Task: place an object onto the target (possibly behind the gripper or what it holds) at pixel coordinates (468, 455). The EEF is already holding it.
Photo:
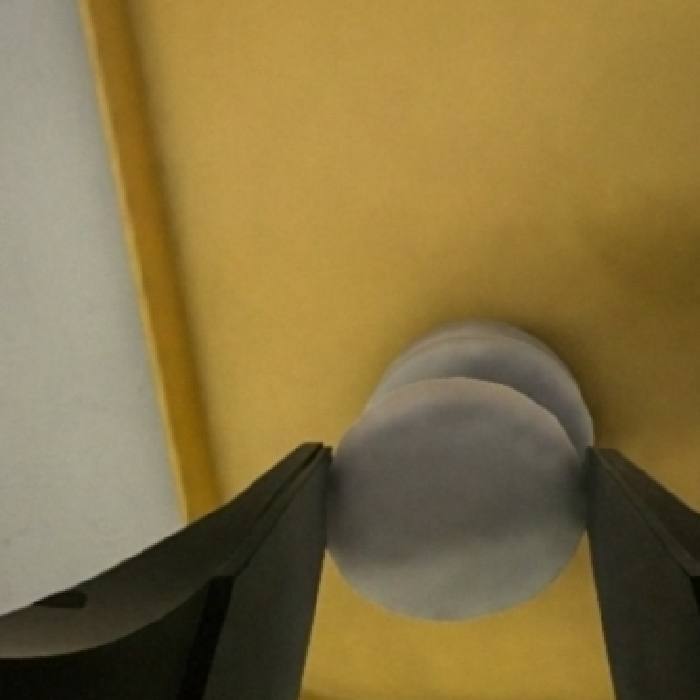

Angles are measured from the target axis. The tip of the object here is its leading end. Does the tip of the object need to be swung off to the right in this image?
Yes.
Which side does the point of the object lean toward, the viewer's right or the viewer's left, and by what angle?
The viewer's left, 14°
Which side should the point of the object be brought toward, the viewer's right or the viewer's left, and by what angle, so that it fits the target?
The viewer's right, 14°
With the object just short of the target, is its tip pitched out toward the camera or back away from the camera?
Out toward the camera
